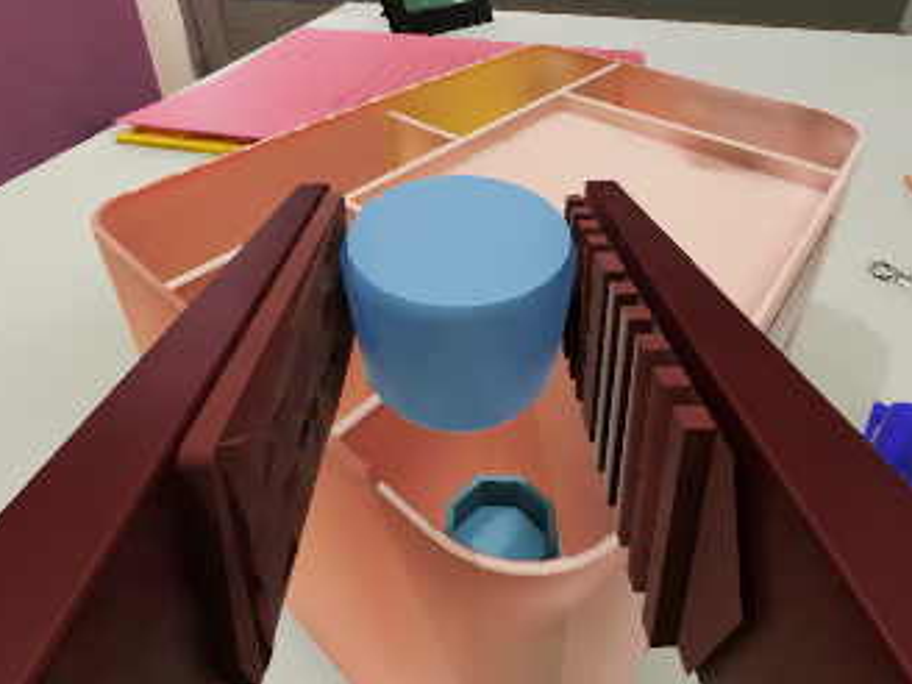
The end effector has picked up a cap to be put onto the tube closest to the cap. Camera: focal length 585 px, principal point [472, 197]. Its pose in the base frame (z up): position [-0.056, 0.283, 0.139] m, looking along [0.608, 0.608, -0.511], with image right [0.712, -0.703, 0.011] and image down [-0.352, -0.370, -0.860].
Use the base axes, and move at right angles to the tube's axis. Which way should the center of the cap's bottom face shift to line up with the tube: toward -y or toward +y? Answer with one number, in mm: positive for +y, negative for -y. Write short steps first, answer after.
Move to the right ≈ 7.1 mm, along [0.68, -0.73, 0.00]
Move further from the camera ≈ 0.7 mm, along [0.73, 0.68, 0.00]
y: 7.1 × -0.73 + 0.7 × 0.68 = -4.7 mm
=> -4.7

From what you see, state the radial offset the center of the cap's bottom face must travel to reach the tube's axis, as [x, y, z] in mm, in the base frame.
[5.3, -4.7, 0.0]

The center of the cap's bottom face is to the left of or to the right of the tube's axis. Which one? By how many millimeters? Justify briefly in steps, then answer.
Lower end at [460, 356], tube at [501, 525]
Gap along the axis ≈ 41.0 mm
Pushed straight on, it lands at [460, 527]
Its miss has a component of 41.0 px to the left
Scale that way ≈ 5.8 px/mm
Offset = 41.0 / 5.8 = 7.1 mm
=> 7.1 mm left

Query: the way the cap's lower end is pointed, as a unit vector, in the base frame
[0.02, 0.01, -1.00]

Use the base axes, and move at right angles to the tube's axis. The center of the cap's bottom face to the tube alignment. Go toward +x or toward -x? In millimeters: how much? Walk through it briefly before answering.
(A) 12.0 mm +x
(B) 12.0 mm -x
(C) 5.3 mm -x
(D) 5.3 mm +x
Move to the right ≈ 7.1 mm, along [0.68, -0.73, 0.00]
Move further from the camera ≈ 0.7 mm, along [0.73, 0.68, 0.00]
x: 7.1 × 0.68 + 0.7 × 0.73 = 5.3 mm
=> D

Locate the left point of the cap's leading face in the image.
[367, 352]

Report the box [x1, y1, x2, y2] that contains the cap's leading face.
[366, 293, 554, 437]

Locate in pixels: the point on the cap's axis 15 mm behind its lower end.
[459, 270]

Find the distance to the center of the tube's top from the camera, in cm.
11.6 cm
